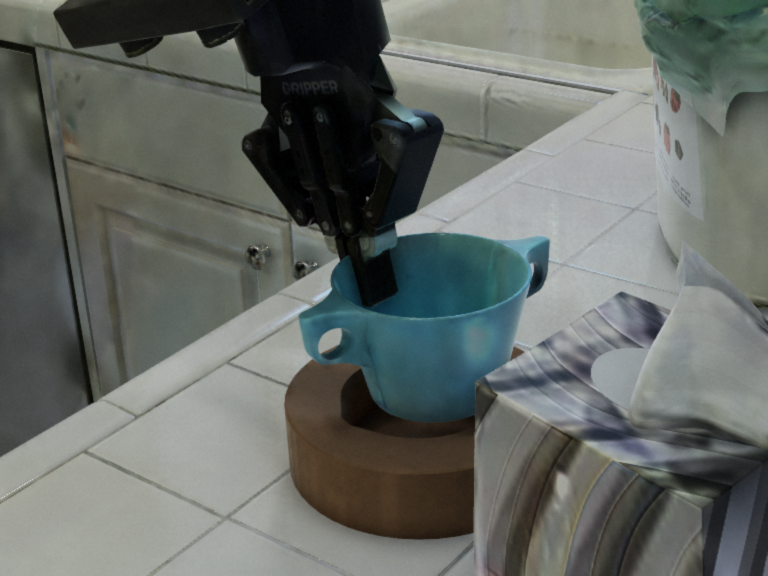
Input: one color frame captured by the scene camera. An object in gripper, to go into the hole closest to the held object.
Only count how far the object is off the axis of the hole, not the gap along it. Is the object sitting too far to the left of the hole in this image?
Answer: No
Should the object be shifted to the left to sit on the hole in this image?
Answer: Yes
